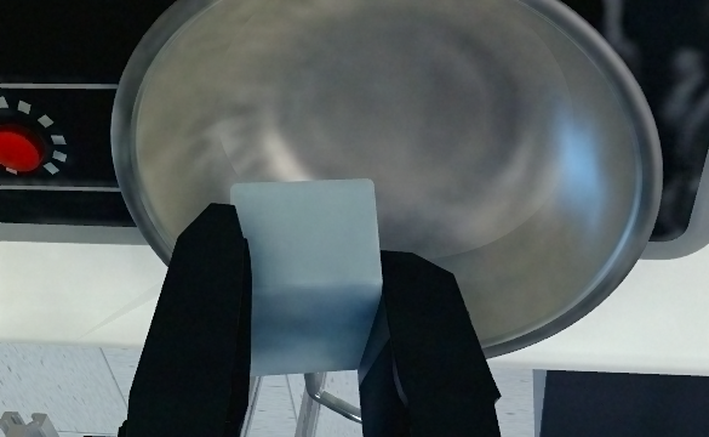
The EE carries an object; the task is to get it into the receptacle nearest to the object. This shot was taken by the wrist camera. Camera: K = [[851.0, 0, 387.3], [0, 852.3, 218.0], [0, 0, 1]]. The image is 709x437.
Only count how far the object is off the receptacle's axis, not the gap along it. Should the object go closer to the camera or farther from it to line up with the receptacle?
Closer

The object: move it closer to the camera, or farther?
Closer

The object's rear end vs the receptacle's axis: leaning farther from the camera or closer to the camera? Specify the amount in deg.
farther, 1 degree

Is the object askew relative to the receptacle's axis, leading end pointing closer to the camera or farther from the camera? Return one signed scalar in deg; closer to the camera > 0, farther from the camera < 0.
+1

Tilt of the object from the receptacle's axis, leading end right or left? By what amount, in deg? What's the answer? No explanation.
left, 12 degrees

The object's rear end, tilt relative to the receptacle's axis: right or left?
right

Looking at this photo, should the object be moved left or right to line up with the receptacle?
It should be moved right.
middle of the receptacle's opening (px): [378, 200]
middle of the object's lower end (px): [304, 228]
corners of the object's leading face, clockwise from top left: [230, 181], [373, 175], [369, 270], [242, 276]
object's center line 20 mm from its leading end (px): [307, 316]
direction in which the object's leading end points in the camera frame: [-0.09, -0.72, 0.69]
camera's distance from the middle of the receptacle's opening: 15.5 cm
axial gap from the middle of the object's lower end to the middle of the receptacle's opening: 5 mm
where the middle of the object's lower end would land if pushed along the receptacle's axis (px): [309, 211]
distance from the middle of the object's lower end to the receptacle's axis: 14 mm
